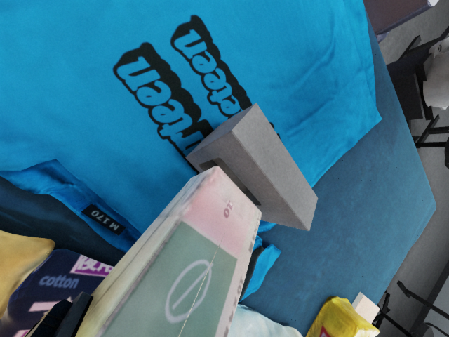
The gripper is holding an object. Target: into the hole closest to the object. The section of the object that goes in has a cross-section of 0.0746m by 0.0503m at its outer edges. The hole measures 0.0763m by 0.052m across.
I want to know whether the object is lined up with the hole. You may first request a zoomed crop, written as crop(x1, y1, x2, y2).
crop(120, 100, 350, 330)
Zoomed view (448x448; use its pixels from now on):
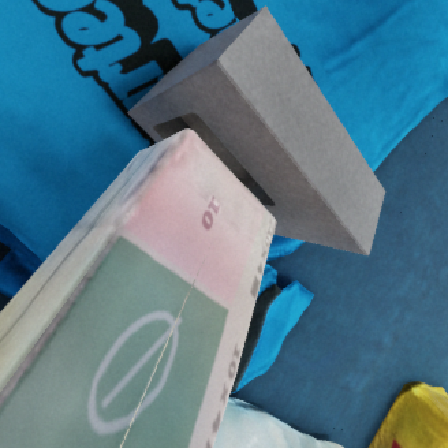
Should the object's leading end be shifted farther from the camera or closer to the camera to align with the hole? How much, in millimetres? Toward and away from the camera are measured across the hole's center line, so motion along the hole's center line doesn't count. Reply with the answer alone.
6 mm farther
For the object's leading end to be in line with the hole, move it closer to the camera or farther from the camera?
farther
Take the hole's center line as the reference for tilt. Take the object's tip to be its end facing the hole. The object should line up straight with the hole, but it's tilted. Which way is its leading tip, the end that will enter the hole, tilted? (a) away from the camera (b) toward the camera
a
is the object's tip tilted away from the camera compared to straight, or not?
yes
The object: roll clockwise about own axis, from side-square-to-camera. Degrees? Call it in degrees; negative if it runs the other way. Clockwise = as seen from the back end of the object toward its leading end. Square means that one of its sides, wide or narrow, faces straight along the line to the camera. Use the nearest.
30
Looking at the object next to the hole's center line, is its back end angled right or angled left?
right
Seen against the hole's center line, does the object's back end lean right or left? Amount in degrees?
5 degrees right
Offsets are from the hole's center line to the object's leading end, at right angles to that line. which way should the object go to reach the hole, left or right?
left
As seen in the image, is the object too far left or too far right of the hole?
Too far right
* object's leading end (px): x=207, y=182
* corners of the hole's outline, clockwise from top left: x=151, y=126, x=194, y=110, x=278, y=206, x=222, y=200
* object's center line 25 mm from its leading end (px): x=188, y=220
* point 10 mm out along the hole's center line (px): x=202, y=177
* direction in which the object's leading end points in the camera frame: [0.41, -0.64, 0.65]
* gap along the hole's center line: 14 mm
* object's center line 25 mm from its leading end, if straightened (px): x=182, y=220
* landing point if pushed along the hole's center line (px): x=219, y=164
